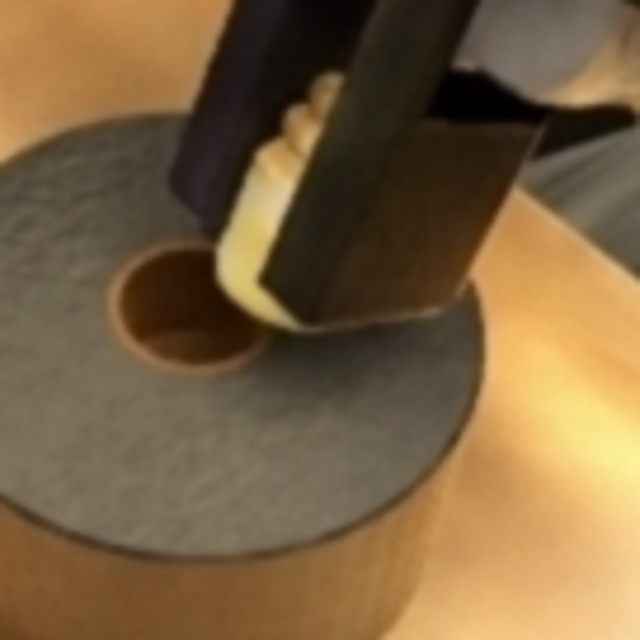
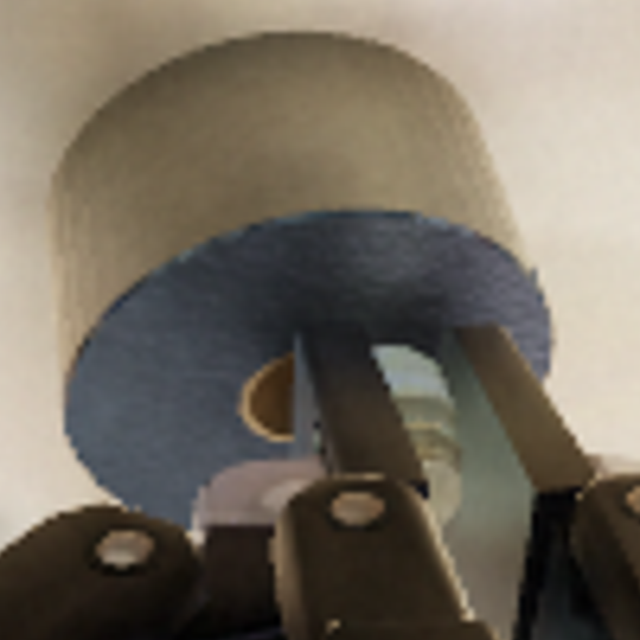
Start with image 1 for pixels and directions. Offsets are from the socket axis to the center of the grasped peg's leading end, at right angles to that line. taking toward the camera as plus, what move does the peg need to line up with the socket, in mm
-1.8 mm

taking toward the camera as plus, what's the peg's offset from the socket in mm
+1.8 mm

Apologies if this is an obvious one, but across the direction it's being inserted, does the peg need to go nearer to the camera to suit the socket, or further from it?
further

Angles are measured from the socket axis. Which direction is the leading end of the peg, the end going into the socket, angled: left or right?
left

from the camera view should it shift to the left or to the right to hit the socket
to the left

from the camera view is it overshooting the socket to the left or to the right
to the right

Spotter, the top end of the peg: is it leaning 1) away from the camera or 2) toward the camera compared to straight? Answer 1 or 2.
1

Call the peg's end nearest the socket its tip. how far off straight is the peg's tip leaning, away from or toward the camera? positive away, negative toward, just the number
-18°

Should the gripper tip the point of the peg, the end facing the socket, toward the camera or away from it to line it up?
Away from it
